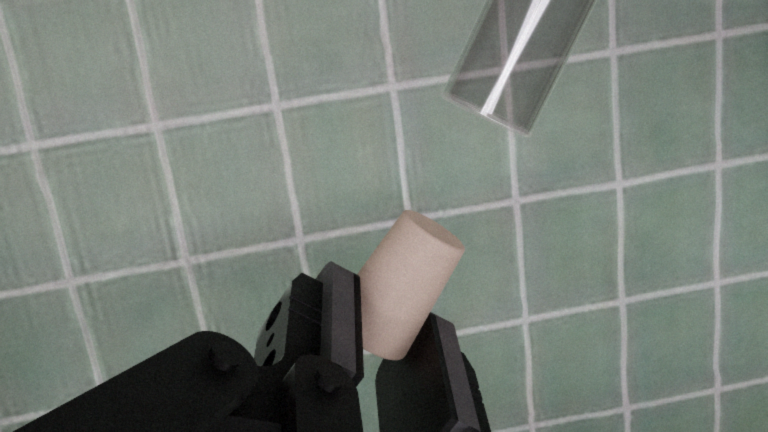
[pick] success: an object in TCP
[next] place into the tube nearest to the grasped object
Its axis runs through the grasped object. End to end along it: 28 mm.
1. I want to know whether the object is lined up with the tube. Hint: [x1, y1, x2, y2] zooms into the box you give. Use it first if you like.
[240, 20, 640, 420]
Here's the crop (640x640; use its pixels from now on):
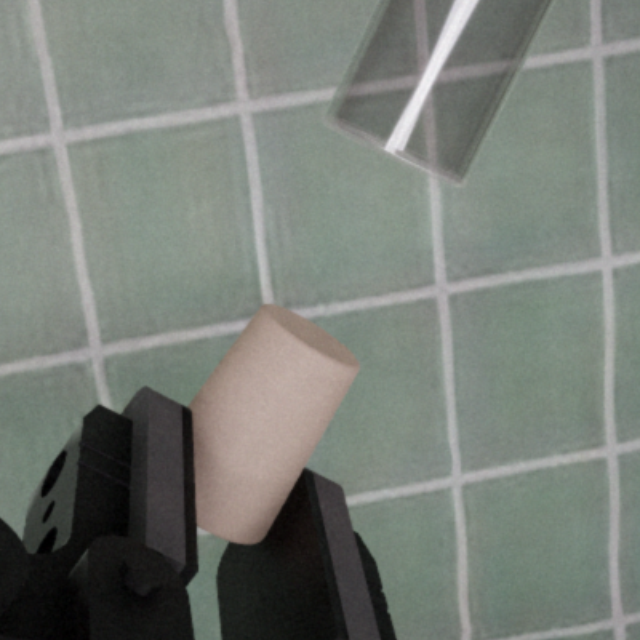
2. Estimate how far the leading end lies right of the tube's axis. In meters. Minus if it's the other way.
0.0008
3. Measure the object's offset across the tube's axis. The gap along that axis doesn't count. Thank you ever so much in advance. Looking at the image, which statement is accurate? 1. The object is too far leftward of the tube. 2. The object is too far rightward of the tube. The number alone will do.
2
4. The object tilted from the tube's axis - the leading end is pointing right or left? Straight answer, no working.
right
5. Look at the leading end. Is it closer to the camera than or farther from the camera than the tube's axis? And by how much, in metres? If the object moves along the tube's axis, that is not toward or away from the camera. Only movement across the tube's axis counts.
Unclear from this view: probably between 0.0080 m closer and 0.0130 m farther. I'd look again from closer, or from another side.
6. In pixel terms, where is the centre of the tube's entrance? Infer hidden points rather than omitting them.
[391, 155]
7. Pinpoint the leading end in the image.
[312, 334]
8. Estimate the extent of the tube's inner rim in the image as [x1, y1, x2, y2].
[328, 126, 453, 184]
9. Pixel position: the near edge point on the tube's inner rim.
[389, 158]
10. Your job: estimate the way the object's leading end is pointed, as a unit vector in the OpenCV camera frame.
[0.52, -0.83, -0.21]
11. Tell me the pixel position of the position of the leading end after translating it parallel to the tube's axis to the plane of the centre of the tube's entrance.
[397, 156]
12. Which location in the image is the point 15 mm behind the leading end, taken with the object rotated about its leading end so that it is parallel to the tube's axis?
[264, 433]
